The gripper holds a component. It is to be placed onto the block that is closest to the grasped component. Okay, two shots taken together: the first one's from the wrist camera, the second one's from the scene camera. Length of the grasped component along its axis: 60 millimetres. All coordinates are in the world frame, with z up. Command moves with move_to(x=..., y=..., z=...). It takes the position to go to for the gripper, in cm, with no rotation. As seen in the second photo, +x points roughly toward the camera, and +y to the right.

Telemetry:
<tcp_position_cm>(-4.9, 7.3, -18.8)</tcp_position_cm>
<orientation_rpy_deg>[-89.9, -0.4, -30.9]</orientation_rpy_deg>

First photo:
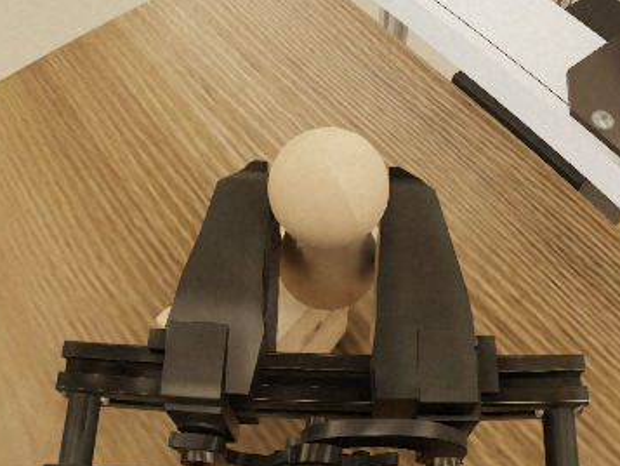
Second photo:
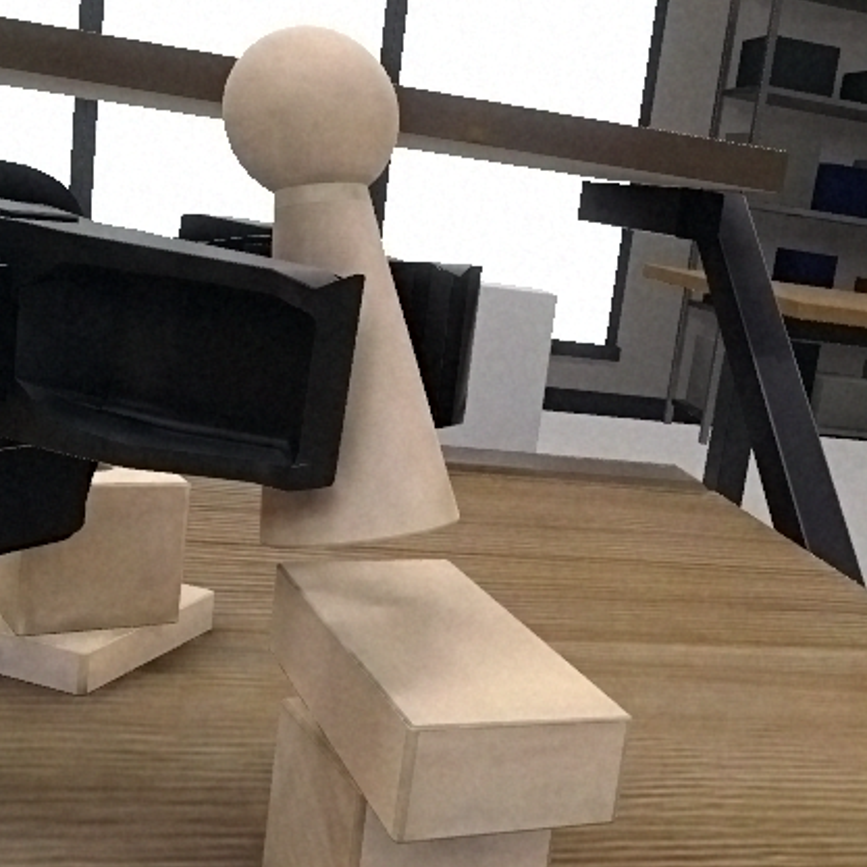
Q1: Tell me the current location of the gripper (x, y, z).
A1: (-4.9, 7.3, -18.8)
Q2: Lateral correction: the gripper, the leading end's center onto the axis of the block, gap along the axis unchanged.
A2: move_to(x=-5.9, y=8.4, z=-18.8)
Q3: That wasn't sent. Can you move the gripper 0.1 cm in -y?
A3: move_to(x=-4.9, y=7.2, z=-18.8)
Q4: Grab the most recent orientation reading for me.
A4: [-89.9, -0.4, -30.9]
